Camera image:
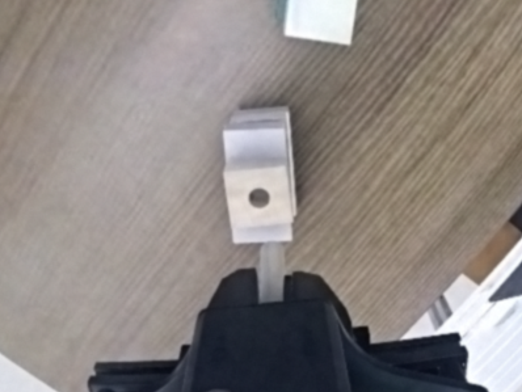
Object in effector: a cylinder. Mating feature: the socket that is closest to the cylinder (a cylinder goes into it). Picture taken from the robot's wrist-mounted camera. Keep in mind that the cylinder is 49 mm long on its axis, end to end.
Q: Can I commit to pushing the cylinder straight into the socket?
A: Not yet. Swing the cylinder's back end 2 deg left and 7 deg to the near side, pivoting on its leading end. Shift the cylinder 6.3 mm left and 2.3 mm to the far side. Then guide it straight in.
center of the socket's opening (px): [259, 198]
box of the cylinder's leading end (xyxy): [260, 240, 283, 260]
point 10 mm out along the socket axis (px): [258, 206]
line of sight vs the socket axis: 21 deg
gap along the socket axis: 60.4 mm
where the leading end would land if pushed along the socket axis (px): [272, 194]
